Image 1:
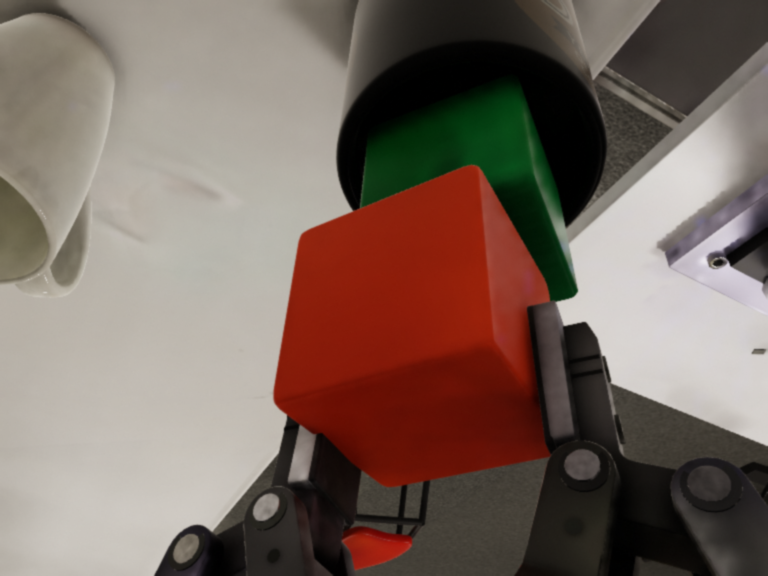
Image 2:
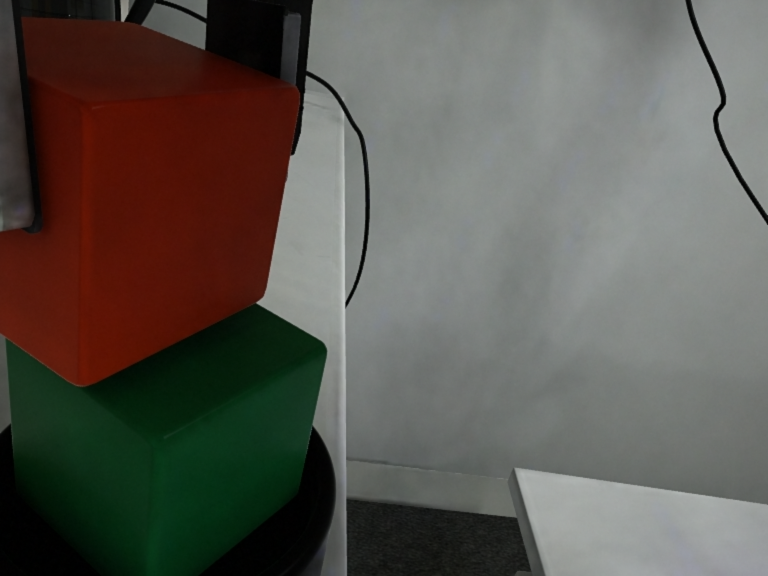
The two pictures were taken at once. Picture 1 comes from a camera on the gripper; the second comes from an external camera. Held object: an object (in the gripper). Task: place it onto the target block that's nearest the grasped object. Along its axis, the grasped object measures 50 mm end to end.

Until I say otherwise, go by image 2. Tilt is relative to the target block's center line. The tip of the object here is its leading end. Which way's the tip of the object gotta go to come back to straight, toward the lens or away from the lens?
Toward
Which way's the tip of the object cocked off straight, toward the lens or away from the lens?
Away
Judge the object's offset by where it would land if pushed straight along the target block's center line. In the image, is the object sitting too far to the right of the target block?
No
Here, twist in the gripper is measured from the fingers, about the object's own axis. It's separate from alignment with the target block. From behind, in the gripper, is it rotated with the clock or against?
against
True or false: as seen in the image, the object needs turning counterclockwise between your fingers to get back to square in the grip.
False
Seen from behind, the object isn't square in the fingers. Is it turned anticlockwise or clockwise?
anticlockwise
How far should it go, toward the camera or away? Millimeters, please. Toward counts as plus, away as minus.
+6.6 mm
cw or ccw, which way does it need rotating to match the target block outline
cw
